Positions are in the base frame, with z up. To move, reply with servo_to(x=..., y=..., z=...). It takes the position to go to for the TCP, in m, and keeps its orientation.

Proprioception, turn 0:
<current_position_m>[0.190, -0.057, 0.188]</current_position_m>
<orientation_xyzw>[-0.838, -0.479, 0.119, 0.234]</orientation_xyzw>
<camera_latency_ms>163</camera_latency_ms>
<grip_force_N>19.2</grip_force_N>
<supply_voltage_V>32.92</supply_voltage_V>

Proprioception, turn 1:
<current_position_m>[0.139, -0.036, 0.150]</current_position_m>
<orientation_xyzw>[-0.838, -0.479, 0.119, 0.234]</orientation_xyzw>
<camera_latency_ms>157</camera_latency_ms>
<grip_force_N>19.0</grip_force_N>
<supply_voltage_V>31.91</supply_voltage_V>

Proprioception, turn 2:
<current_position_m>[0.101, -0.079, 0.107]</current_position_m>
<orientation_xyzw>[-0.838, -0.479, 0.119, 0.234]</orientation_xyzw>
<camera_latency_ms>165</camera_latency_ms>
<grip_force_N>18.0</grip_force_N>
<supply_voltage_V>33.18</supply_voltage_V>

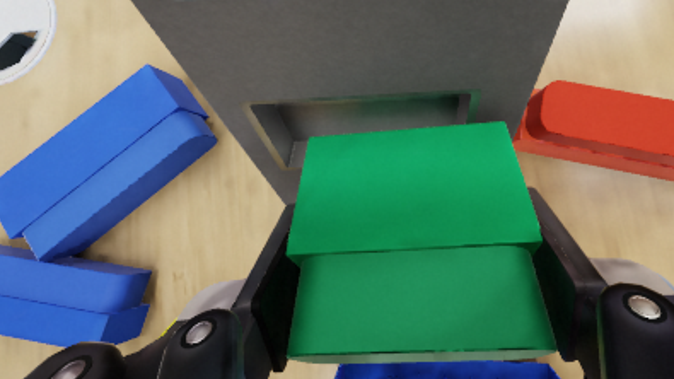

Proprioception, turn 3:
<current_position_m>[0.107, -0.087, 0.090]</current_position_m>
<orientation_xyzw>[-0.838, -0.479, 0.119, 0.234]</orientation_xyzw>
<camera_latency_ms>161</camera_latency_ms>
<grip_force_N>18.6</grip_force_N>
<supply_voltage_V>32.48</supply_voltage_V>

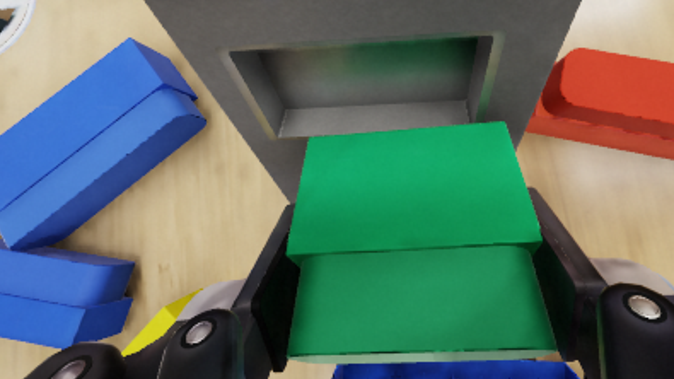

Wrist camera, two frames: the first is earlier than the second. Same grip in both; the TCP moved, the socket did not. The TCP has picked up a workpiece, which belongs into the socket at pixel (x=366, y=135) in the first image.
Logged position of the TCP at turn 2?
[0.101, -0.079, 0.107]

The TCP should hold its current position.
servo_to(x=0.107, y=-0.087, z=0.090)
